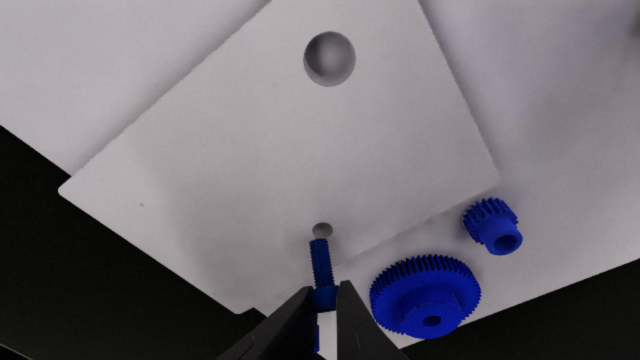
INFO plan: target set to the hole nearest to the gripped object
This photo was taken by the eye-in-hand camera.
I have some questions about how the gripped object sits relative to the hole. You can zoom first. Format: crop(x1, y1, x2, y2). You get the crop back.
crop(260, 210, 390, 340)
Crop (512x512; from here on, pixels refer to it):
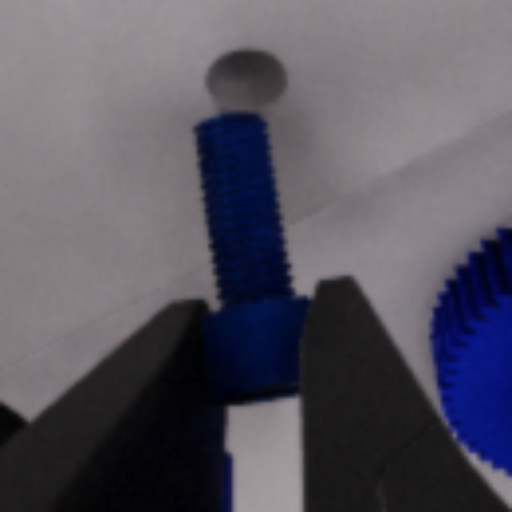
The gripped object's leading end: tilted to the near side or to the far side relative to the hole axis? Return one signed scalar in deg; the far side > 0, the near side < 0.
-27
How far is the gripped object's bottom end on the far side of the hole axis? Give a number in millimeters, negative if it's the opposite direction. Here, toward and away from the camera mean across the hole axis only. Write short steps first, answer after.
Leading end at (230, 124), hole at (246, 82)
Gap along the axis ≈ 6.6 mm
Pushed straight in, it lands at (229, 84)
Its miss has a component of 1.4 px to the far side
Scale that way ≈ 6.49 px/mm
Offset = 1.4 / 6.49 = 0.2 mm
Answer: 0.2
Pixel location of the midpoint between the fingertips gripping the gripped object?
(282, 313)
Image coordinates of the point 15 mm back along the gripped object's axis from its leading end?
(251, 261)
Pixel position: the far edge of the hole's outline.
(247, 111)
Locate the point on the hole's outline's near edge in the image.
(245, 51)
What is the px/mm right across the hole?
8.7
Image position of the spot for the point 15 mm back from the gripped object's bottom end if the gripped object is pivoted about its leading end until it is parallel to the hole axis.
(233, 230)
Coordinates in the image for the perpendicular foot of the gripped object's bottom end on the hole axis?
(248, 122)
